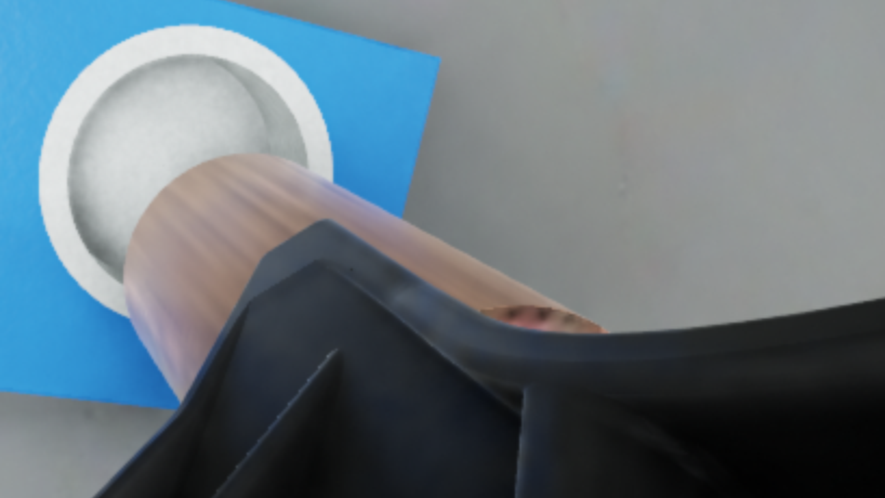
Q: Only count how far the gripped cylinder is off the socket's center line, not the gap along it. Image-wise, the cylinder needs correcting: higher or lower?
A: Higher
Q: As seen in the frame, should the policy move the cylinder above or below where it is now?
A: Above
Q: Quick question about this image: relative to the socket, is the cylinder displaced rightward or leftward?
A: It's displaced rightward.
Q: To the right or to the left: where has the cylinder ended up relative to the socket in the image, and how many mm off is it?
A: To the right, 7 mm
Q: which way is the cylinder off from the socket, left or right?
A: right
